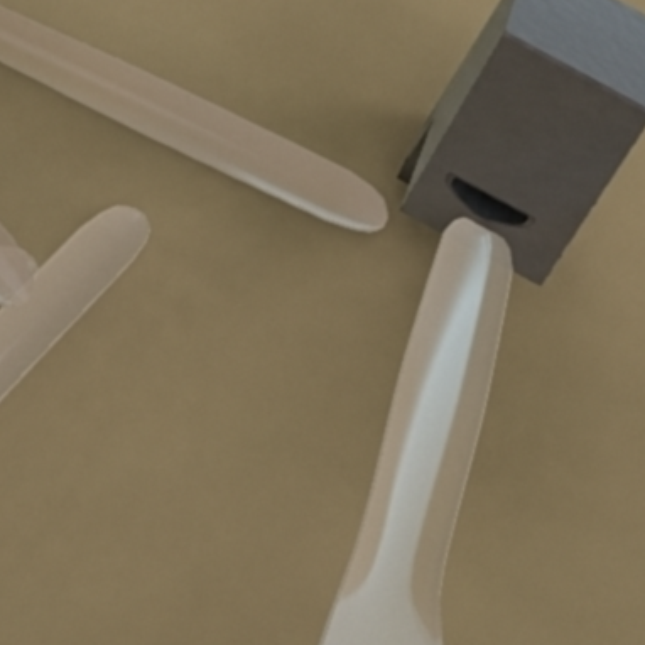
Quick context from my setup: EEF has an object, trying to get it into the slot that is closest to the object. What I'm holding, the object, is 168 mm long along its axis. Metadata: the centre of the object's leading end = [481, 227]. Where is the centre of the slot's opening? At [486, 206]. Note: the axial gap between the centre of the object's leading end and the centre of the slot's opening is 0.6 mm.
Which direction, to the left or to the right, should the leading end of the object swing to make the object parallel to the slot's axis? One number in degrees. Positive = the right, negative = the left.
1

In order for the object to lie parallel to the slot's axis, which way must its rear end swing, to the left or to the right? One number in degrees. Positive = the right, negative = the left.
-1

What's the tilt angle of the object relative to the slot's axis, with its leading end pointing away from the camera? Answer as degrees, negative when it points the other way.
2

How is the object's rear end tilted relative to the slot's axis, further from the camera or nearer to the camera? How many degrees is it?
2° nearer

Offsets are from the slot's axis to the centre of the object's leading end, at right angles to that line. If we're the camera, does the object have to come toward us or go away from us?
toward us

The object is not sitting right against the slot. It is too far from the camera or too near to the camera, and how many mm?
Too far from the camera, by 3.5 mm.

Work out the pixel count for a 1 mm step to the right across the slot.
6.6

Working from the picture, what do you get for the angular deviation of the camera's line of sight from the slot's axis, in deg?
28

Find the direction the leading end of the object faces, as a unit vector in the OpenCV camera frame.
[0.17, -0.39, 0.91]

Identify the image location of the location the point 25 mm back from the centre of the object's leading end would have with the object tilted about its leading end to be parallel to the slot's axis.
[458, 310]

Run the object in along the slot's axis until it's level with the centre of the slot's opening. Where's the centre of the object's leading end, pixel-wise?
[482, 225]
